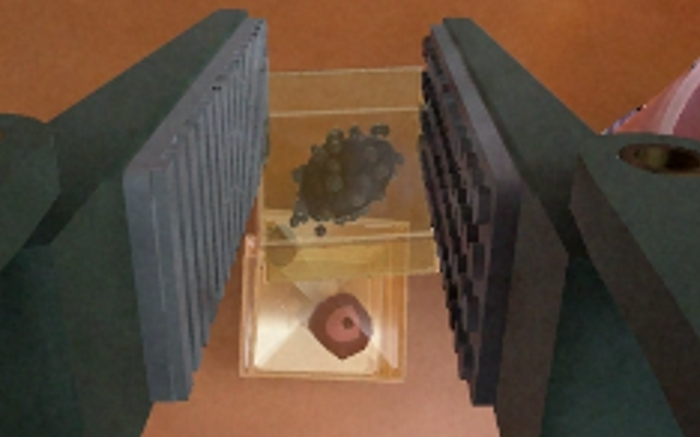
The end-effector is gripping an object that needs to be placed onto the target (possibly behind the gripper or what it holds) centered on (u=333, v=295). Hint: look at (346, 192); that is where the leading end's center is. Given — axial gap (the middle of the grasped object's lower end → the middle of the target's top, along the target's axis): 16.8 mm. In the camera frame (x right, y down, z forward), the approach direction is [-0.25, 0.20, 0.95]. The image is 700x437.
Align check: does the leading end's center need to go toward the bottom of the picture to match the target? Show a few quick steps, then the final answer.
Leading end at (346, 192), target at (333, 295)
Gap along the axis ≈ 16.8 mm
Pushed straight on, it lands at (329, 214)
Its miss has a component of 80.1 px toward the top of the picture
Scale that way ≈ 5.13 px/mm
Offset = 80.1 / 5.13 = 15.6 mm
So: Yes

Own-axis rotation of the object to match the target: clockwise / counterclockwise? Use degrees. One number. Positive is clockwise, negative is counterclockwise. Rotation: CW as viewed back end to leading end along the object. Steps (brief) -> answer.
Across its leading end, its midline runs from (260, 196) to (430, 187)
Matched to the target, that would run from (260, 189) to (431, 194)
So it's rolled about 6° counterclockwise
So: 6

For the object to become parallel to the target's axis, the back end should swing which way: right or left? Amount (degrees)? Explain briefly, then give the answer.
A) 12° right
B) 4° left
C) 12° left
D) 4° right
Leading end at (346, 192)
10 mm back along its center line: (345, 166)
If it were straight, that would be at (357, 175)
The difference has a component of 12.0 px left
At about 6.15 px/mm, that's 12.0 / 6.15 = 2.0 mm
Its back end leans asin(2.0 / 10) = 12° that way, so its leading end points right
So: A

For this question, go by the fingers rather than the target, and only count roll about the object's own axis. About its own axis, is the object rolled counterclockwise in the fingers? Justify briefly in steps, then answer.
Across its leading end, its midline runs from (260, 196) to (430, 187)
Square in the fingers, that would run from (260, 189) to (431, 194)
So it's rolled about 5° counterclockwise
So: Yes

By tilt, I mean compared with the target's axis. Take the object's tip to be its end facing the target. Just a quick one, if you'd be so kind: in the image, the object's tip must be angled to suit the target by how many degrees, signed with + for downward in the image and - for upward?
-8°

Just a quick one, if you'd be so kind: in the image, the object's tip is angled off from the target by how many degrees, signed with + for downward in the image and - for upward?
+8°

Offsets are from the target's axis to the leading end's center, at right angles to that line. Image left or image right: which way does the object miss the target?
Image left

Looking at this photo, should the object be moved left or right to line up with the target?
It should be moved right.
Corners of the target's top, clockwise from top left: (259, 206), (410, 220), (406, 383), (247, 377)
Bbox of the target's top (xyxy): [247, 206, 410, 383]
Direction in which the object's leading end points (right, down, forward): [-0.06, 0.34, 0.94]
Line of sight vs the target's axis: 12°
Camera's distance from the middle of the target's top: 14.4 cm
